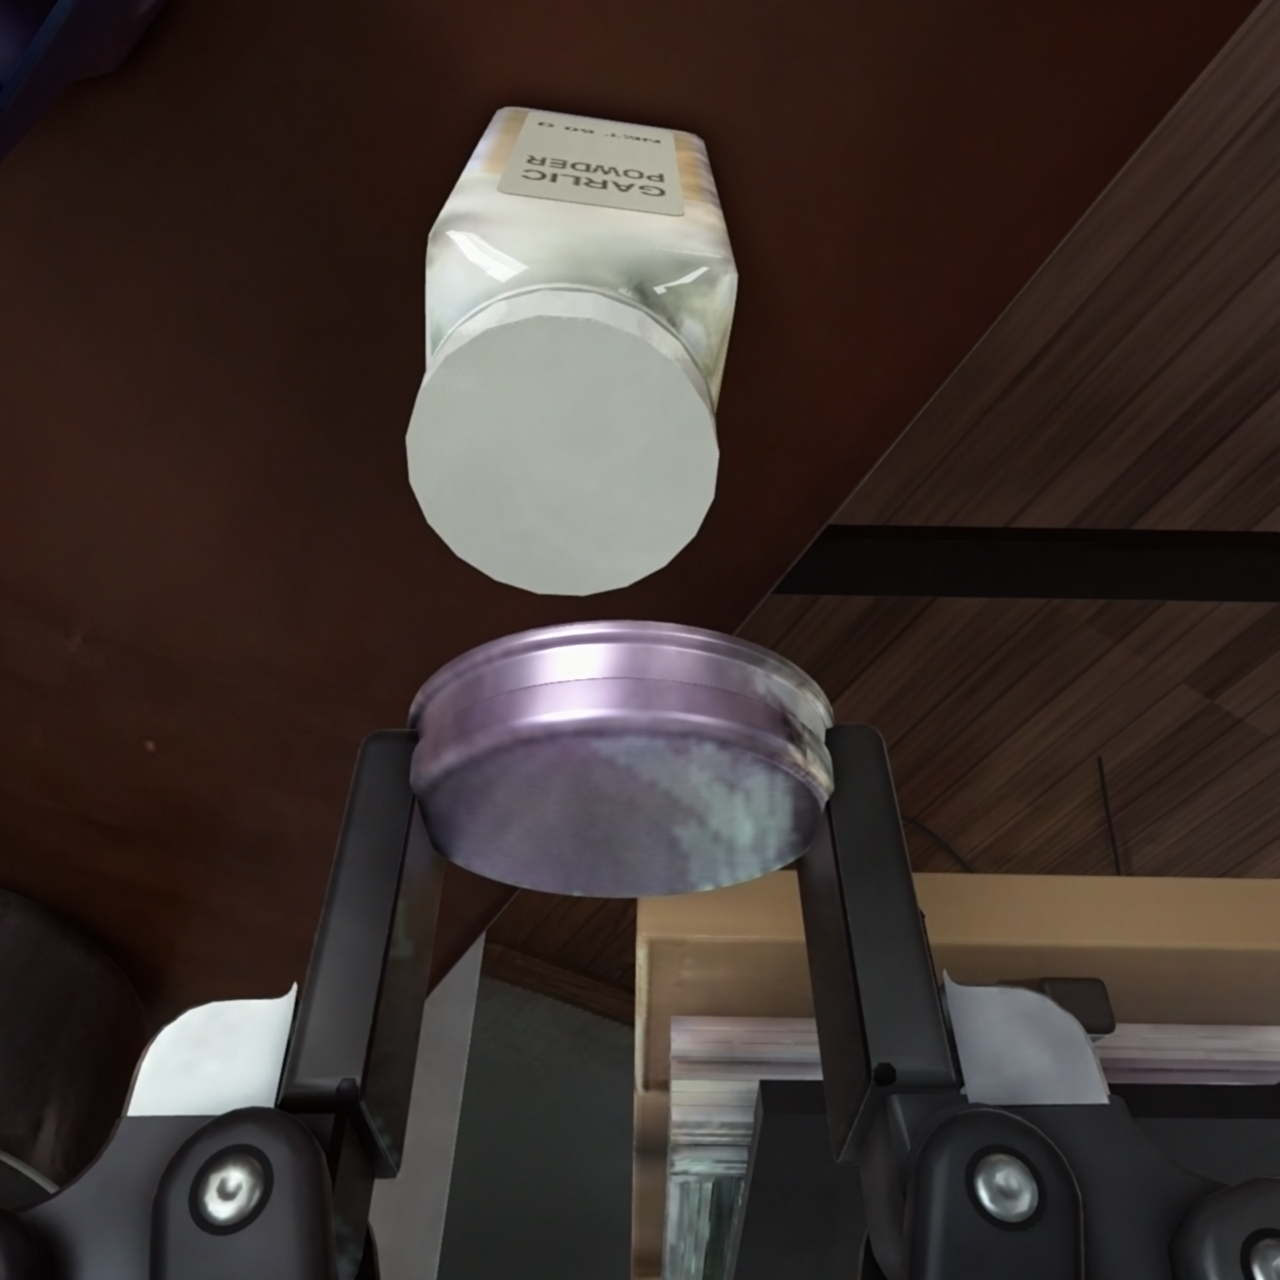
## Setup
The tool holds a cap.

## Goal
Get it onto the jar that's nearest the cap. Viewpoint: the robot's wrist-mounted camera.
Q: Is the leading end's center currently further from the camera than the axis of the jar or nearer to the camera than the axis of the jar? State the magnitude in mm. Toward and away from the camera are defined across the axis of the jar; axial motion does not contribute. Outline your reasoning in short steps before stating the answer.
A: Leading end at [621, 734], jar at [563, 468]
Gap along the axis ≈ 33.4 mm
Pushed straight on, it lands at [625, 563]
Its miss has a component of 89.8 px further from the camera
Scale that way ≈ 6.75 px/mm
Offset = 89.8 / 6.75 = 13.3 mm
Answer: Further, 13.3 mm
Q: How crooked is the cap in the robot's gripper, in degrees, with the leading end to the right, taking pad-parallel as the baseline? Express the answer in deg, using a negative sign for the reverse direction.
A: 0
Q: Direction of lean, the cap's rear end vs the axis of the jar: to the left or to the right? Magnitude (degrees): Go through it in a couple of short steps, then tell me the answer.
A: Leading end at [621, 734]
10 mm back along its center line: [622, 821]
If it were straight, that would be at [620, 803]
The difference has a component of 3.6 px to the right
At about 9.97 px/mm, that's 3.6 / 9.97 = 0.4 mm
Its rear end leans asin(0.4 / 10) = 2° that way, so its leading end points to the left
Answer: Right, 2 deg
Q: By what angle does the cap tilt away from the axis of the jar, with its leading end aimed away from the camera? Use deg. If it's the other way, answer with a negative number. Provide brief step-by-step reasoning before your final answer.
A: If it were straight, the cap would be seen about 43° from end-on
It's seen about 61° from end-on
Its rear end leans 61 - 43 = 18° further from the camera, so its leading end points nearer to the camera
Answer: -18
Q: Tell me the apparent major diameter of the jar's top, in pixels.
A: 312 px
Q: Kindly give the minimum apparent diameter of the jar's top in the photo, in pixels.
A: 276 px
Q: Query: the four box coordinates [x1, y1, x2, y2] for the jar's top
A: [407, 314, 719, 596]
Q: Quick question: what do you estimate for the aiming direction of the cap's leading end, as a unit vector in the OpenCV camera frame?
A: [-0.01, -0.83, 0.56]
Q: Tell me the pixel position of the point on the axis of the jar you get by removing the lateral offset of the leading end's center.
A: [543, 629]
